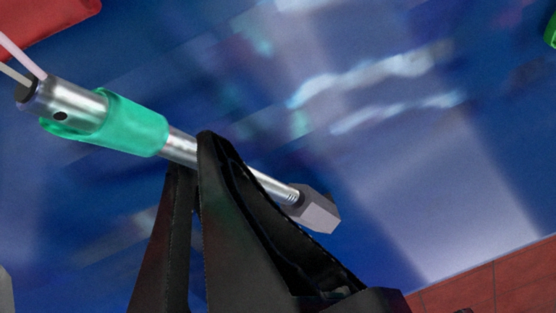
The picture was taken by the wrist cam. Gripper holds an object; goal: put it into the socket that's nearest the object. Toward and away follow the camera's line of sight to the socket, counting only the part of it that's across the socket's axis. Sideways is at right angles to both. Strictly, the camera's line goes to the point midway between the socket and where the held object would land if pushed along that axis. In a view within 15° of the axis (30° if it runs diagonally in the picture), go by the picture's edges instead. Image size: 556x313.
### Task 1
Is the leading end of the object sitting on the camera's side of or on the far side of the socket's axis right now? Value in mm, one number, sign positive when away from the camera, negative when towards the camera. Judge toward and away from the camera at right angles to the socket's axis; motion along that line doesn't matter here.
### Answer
-1.6
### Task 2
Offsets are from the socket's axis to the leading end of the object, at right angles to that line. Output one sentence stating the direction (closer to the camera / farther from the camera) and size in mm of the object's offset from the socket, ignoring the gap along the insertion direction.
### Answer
The object is 1.6 mm closer to the camera.
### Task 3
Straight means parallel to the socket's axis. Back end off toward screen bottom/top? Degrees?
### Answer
Toward screen bottom, 4°
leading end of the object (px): (291, 196)
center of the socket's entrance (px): (294, 199)
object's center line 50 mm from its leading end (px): (235, 173)
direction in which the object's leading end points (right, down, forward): [0.48, 0.27, 0.83]
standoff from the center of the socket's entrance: 7.1 mm
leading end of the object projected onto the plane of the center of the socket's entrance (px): (297, 200)
